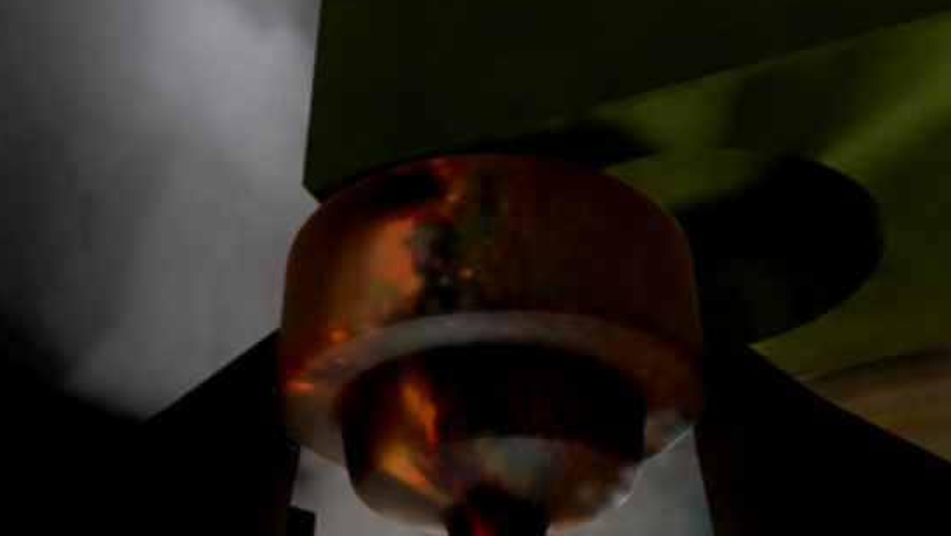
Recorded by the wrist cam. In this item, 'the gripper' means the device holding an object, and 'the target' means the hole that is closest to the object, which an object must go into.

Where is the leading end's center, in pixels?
(490,276)
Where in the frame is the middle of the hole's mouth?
(681,270)
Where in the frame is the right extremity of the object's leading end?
(691,260)
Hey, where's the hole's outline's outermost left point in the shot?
(484,287)
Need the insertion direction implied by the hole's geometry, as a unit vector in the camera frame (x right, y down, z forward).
[-0.04, -0.80, 0.60]
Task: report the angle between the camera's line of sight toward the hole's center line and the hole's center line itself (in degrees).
60
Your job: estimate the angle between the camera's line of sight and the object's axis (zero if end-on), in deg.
58
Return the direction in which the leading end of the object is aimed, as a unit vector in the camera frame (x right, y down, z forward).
[-0.03, -0.78, 0.62]
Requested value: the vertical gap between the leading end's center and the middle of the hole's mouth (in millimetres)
2
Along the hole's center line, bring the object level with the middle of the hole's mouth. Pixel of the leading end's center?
(489,266)
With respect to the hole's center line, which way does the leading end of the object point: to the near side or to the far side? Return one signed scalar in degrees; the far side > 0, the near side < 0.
+2
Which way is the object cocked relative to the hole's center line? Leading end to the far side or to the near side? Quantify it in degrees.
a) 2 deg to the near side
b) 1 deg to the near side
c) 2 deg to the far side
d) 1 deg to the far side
c
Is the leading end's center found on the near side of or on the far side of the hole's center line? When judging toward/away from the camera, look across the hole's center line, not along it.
near side
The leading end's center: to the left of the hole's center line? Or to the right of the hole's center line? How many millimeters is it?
28 mm left
